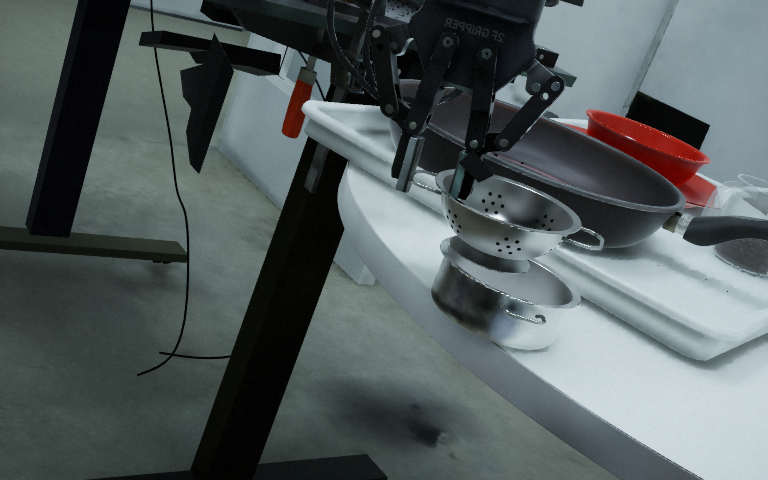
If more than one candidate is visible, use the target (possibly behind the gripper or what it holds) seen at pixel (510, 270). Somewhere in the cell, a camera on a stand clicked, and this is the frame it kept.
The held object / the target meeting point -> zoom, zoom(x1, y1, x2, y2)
zoom(350, 100, 630, 380)
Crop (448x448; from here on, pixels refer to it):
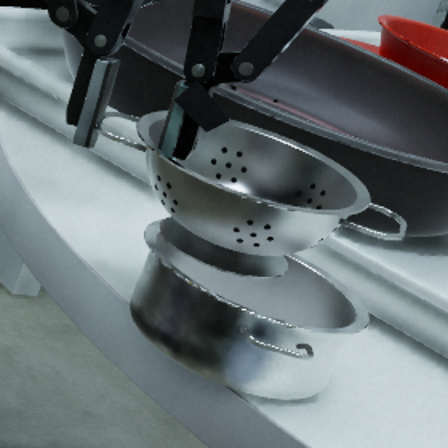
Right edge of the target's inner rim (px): [358, 316]
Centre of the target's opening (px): [256, 273]
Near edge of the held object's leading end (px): [213, 268]
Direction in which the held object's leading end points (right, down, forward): [-0.28, 0.90, 0.35]
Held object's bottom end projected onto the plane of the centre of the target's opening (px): [218, 257]
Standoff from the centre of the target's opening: 4.8 mm
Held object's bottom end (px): [222, 247]
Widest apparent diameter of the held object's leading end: 136 px
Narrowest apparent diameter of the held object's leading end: 44 px
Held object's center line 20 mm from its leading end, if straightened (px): [240, 204]
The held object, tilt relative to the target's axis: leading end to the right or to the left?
Right
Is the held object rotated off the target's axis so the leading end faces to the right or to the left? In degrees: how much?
3 degrees right
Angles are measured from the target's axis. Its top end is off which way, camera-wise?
Toward the camera.
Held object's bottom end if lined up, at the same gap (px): [261, 263]
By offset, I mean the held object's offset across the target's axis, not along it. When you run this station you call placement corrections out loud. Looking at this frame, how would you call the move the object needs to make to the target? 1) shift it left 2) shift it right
2
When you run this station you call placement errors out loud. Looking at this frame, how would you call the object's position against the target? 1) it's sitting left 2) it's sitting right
1
